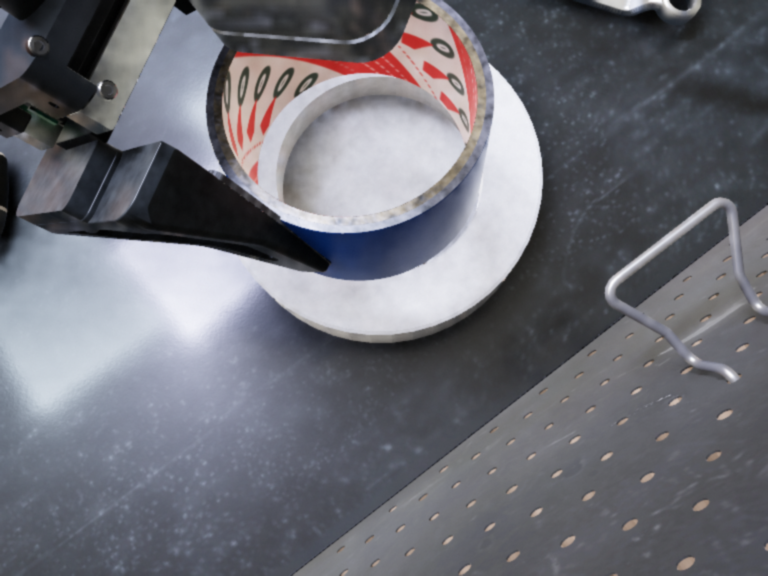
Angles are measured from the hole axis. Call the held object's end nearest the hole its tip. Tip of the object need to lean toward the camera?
No
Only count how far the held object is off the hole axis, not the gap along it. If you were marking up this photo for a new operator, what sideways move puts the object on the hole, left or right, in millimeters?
Right, 6 mm
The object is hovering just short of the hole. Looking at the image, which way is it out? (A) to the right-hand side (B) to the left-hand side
B
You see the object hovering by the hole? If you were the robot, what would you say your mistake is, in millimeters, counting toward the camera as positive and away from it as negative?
+11 mm
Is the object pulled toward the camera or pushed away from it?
pulled
